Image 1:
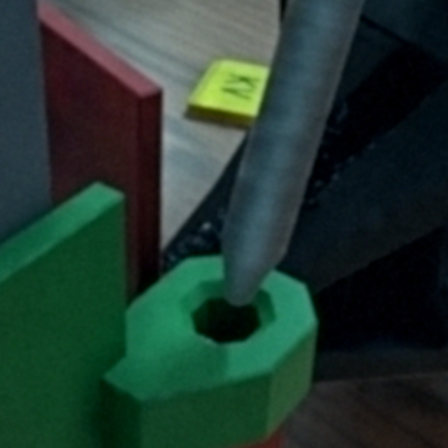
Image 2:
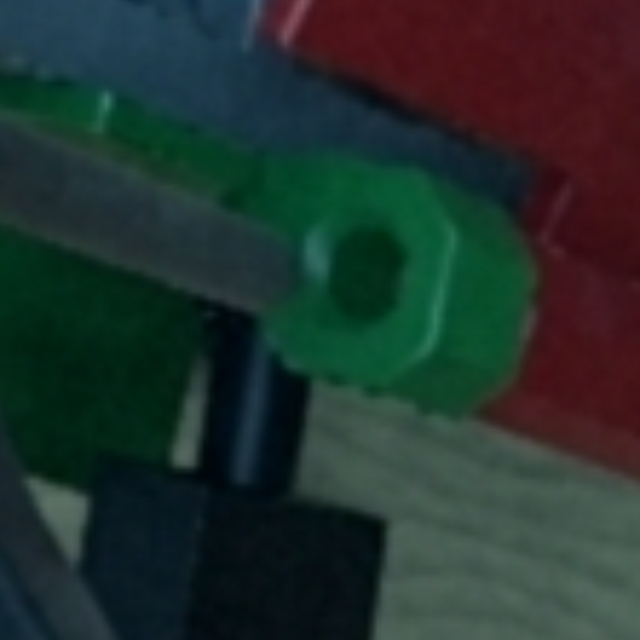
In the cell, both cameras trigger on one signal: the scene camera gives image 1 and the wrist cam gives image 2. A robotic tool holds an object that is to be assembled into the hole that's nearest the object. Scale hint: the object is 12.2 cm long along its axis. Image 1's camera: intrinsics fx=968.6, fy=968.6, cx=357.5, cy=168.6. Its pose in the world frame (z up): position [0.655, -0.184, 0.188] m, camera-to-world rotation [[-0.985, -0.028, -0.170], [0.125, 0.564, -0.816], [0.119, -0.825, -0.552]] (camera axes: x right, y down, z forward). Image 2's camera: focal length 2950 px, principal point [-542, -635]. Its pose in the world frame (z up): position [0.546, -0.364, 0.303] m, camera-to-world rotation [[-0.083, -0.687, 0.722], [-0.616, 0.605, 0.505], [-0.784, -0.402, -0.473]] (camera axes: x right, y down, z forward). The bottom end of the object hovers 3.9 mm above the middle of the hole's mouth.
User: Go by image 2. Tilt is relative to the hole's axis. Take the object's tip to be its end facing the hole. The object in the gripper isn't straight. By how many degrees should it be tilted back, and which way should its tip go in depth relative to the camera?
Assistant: 18.5°, tip toward the camera
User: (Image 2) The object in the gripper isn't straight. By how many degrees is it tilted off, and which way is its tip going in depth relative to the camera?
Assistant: 18.5°, tip away from the camera
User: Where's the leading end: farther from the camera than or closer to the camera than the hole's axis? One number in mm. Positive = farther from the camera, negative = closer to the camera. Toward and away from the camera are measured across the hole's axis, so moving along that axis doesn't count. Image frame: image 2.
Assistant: 1.8
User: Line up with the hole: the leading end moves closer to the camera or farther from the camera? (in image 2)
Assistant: Closer
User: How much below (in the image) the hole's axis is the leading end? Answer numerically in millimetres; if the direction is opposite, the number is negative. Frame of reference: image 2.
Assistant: 2.5
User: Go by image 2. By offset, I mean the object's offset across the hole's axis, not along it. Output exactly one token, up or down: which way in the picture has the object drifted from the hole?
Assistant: down
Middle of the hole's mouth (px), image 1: [226, 310]
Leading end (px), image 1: [235, 301]
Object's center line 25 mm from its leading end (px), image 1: [312, 47]
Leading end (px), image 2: [289, 281]
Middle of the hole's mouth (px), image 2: [353, 269]
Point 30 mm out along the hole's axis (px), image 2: [72, 156]
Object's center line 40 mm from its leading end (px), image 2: [49, 188]
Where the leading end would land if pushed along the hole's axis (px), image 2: [323, 295]
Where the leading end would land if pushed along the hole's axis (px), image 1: [233, 332]
